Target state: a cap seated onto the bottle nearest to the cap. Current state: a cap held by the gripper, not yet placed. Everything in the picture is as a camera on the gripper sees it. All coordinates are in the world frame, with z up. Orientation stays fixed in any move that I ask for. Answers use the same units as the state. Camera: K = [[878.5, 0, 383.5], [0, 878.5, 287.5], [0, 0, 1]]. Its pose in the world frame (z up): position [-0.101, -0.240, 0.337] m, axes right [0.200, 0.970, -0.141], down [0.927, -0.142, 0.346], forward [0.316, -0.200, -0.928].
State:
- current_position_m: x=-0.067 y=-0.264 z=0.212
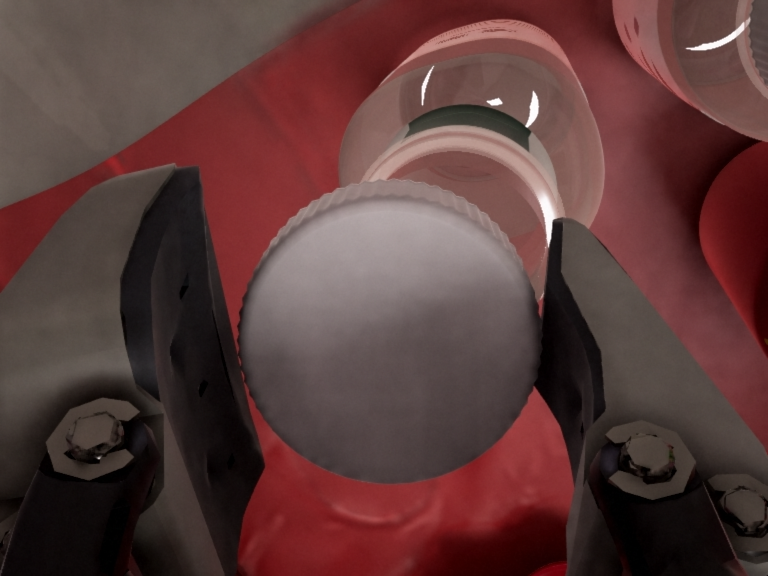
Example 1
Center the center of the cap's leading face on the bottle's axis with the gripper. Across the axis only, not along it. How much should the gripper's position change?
x=0.003 y=0.006 z=0.000
